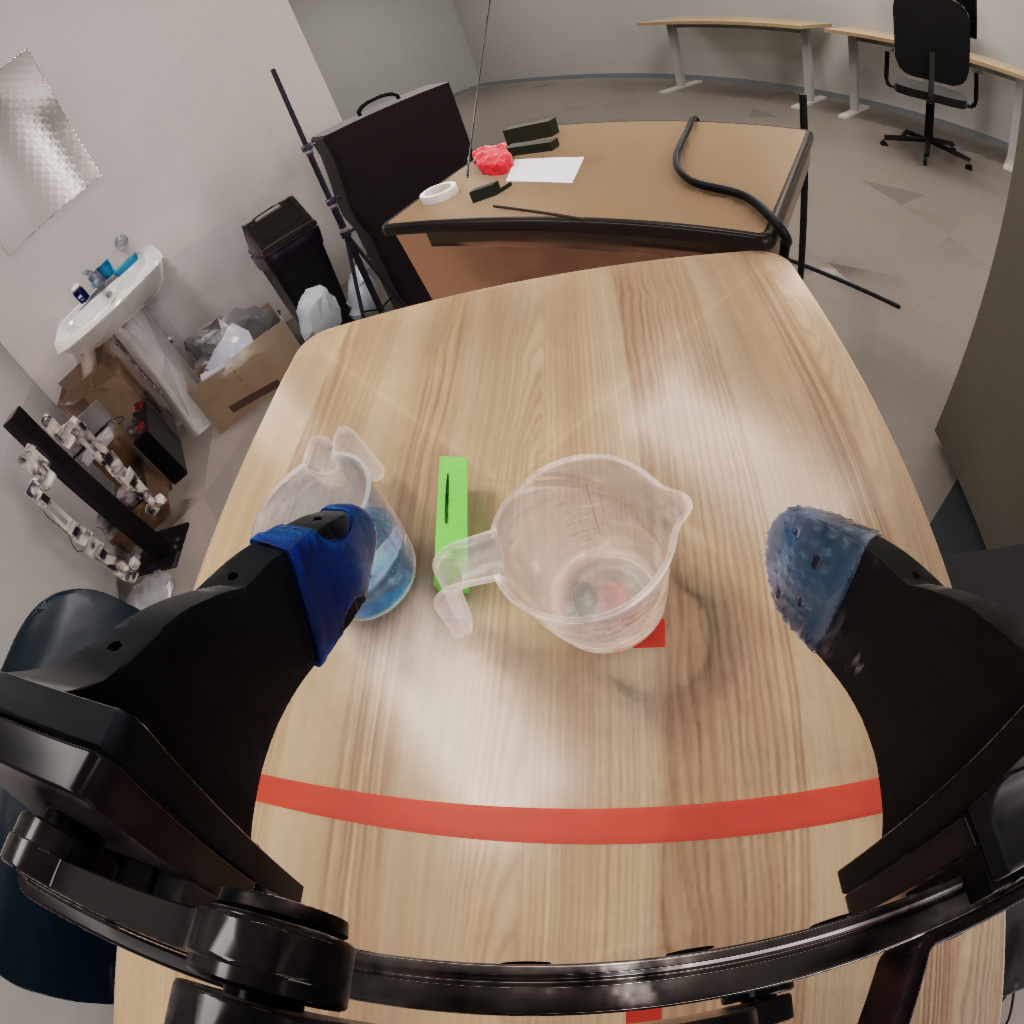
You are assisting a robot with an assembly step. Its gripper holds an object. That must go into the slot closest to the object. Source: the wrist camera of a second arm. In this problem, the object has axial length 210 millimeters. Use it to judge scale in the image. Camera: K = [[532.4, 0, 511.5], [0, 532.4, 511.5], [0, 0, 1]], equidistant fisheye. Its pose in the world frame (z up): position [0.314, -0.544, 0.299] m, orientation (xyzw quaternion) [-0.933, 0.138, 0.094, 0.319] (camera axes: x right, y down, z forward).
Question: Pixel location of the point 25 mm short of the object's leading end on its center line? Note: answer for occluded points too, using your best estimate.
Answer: (474, 114)
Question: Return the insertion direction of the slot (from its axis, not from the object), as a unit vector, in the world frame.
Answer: [-0.40, 0.00, -0.92]
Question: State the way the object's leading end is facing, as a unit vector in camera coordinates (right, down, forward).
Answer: [-0.13, 0.63, 0.76]
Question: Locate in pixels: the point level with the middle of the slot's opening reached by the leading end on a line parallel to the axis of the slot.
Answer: (439, 488)
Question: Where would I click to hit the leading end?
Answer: (468, 166)
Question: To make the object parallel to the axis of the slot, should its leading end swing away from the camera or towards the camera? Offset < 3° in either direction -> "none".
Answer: none
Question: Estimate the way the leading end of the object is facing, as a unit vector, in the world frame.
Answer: [-0.39, 0.02, -0.92]
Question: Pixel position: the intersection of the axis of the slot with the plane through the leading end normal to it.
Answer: (479, 171)
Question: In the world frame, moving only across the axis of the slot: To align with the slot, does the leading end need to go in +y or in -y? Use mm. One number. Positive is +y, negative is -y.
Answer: -8
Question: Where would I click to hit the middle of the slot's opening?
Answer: (447, 497)
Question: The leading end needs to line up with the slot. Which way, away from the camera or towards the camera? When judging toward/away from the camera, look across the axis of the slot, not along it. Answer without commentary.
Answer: Towards
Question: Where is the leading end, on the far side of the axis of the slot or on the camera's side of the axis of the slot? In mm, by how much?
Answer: 8 mm to the far side
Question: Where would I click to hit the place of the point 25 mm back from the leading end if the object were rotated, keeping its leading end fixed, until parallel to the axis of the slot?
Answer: (474, 114)
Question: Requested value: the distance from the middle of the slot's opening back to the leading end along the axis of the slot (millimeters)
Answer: 211
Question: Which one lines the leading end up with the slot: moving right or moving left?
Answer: Right
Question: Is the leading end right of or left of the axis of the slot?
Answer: Left
